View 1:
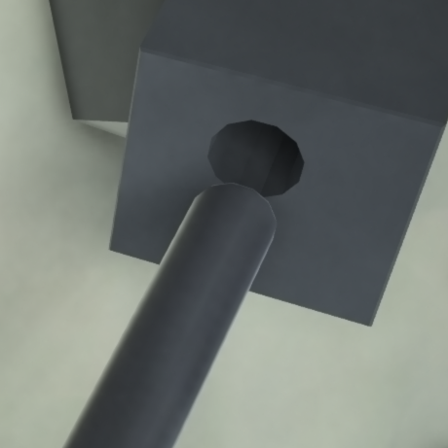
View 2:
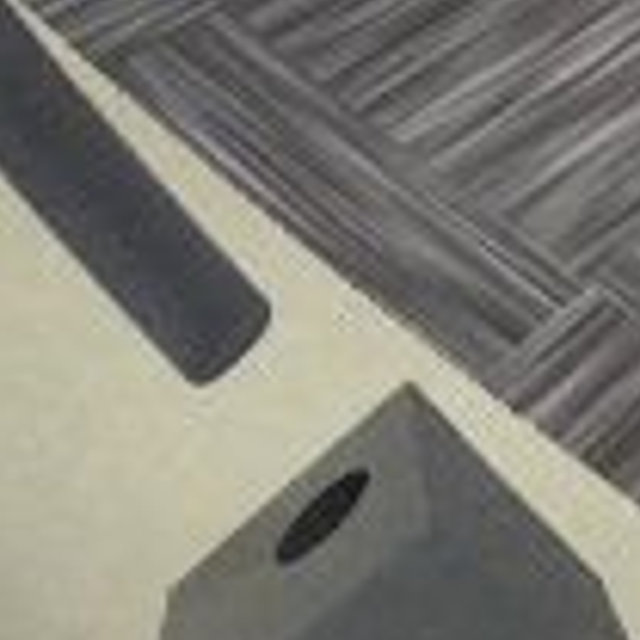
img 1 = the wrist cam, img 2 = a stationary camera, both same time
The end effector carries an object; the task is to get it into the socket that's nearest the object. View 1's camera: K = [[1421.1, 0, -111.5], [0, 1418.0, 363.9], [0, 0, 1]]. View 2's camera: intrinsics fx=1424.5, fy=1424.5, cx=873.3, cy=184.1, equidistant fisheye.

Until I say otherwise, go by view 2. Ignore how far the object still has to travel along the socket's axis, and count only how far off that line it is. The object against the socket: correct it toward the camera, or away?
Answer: away

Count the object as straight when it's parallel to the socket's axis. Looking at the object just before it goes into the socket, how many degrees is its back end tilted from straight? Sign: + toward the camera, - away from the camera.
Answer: -4°

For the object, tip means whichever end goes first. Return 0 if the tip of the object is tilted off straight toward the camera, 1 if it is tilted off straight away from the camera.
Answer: 0

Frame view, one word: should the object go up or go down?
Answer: down

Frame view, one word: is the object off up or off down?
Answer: up

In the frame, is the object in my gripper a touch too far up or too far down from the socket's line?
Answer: up
